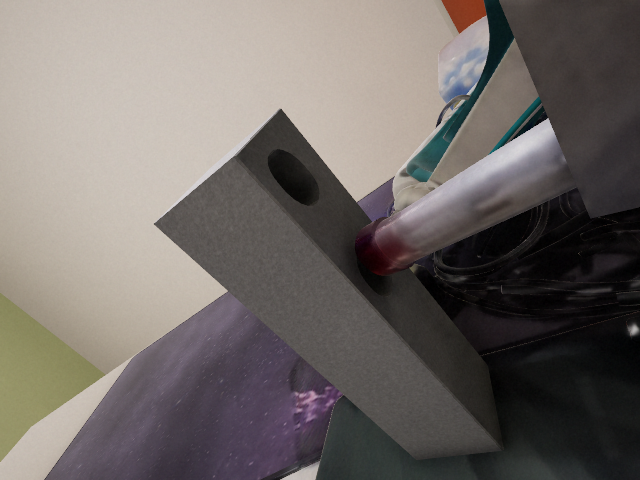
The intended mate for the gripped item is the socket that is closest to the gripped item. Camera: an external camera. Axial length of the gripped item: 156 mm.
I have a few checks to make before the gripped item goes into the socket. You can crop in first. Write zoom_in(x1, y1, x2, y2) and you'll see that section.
zoom_in(270, 50, 620, 400)
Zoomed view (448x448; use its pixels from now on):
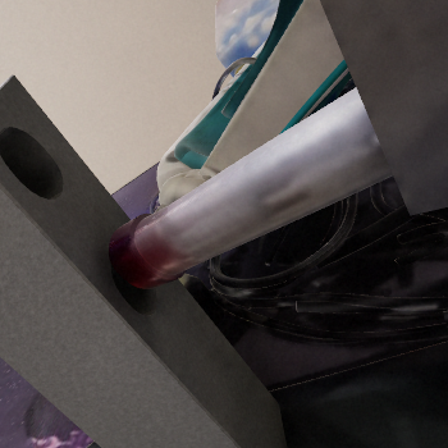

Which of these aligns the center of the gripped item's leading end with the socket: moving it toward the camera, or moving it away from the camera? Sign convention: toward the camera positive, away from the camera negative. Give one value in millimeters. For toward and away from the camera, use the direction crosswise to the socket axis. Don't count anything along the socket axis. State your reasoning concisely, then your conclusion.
Leading end at [137, 257], socket at [135, 282]
Gap along the axis ≈ 4.3 mm
Pushed straight in, it lands at [120, 266]
Its miss has a component of 5.8 px toward the camera
Scale that way ≈ 1.97 px/mm
Offset = 5.8 / 1.97 = 2.9 mm
=> -2.9

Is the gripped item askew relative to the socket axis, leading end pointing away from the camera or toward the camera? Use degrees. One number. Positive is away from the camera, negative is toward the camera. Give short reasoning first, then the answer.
If it were straight, the gripped item would be seen about 67° from end-on
It's seen about 50° from end-on
Its back end leans 67 - 50 = 17° toward the camera, so its leading end points away from the camera
=> 17

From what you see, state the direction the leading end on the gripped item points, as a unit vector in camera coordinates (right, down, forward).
[-0.57, 0.38, 0.72]

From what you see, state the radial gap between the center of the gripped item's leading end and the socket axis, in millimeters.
5.4
